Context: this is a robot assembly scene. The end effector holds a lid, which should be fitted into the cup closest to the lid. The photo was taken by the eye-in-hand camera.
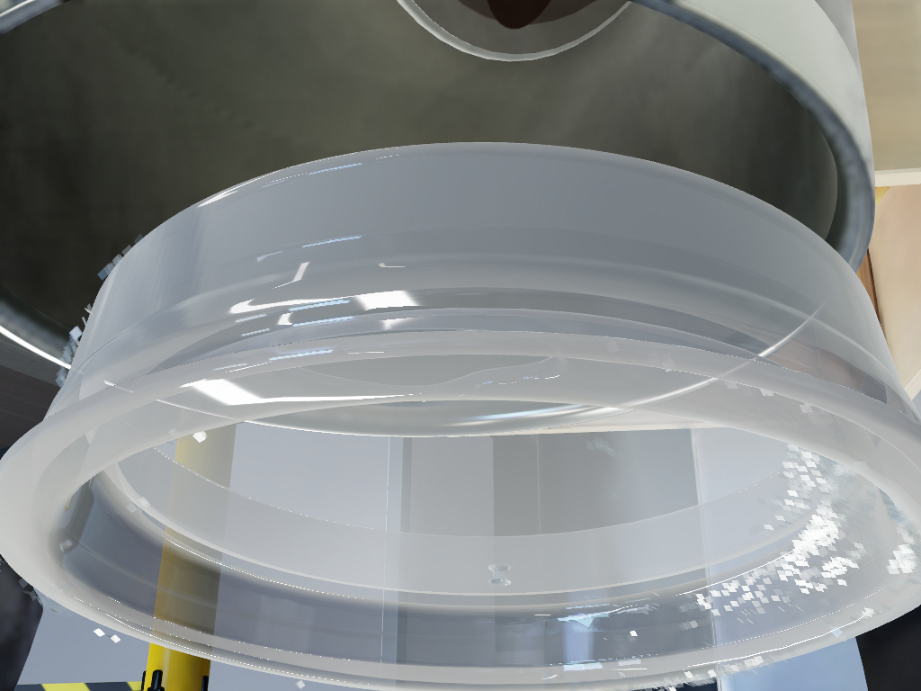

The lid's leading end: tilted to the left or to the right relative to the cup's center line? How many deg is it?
right, 1°

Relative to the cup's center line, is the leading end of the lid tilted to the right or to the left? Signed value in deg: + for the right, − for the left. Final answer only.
1

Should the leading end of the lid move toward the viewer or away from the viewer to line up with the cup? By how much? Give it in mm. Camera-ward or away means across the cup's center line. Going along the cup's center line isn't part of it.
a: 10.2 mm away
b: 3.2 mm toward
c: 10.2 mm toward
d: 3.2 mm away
c

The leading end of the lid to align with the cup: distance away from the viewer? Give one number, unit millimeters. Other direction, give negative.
-10.2

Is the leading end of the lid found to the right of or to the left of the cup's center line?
right

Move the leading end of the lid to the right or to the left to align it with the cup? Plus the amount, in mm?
left, 7.6 mm

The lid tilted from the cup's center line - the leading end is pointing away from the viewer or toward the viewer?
away

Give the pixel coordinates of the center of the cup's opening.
(393,297)

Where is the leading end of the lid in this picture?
(475,405)

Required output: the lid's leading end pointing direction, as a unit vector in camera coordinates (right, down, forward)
[0.01, -0.85, 0.53]

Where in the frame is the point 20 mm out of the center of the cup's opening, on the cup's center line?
(385,523)

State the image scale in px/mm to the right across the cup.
11.4

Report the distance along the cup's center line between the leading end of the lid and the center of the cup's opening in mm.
6.3 mm

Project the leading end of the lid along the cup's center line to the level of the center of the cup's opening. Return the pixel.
(475,345)
